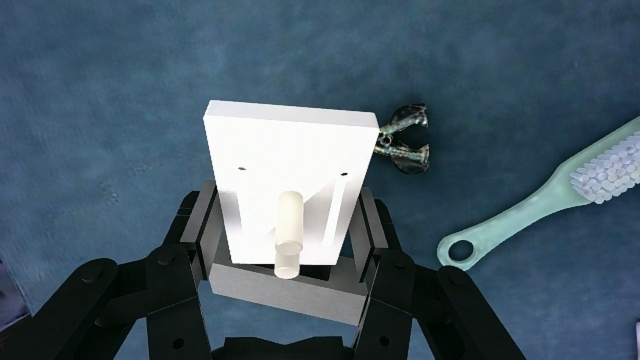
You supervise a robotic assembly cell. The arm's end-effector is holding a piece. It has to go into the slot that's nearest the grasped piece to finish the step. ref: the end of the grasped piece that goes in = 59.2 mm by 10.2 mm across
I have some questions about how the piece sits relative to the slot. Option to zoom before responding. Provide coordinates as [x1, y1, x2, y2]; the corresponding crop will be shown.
[130, 40, 410, 320]
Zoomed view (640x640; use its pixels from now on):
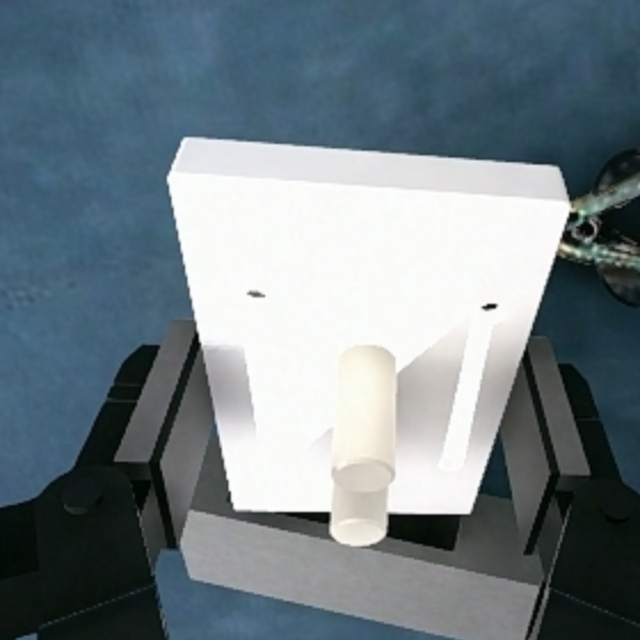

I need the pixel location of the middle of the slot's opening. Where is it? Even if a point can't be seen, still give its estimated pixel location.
[345, 506]

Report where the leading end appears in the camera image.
[355, 494]

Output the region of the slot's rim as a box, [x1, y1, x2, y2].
[224, 464, 463, 552]

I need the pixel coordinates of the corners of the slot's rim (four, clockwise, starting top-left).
[242, 464], [463, 511], [456, 552], [224, 501]

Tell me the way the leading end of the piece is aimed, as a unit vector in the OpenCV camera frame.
[-0.12, 0.69, 0.72]

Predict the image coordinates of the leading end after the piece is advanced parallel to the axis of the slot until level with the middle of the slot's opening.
[354, 506]

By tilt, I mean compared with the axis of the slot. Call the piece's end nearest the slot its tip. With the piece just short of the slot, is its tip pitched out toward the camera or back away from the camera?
Back away from the camera

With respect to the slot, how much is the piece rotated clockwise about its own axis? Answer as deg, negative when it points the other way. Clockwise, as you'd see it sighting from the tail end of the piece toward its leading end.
-13

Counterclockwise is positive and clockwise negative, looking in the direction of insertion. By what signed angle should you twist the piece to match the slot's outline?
-13°

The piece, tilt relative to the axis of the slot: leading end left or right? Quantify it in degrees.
1° left

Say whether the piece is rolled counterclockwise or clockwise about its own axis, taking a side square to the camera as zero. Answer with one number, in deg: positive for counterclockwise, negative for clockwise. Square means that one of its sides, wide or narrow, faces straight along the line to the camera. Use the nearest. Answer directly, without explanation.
1
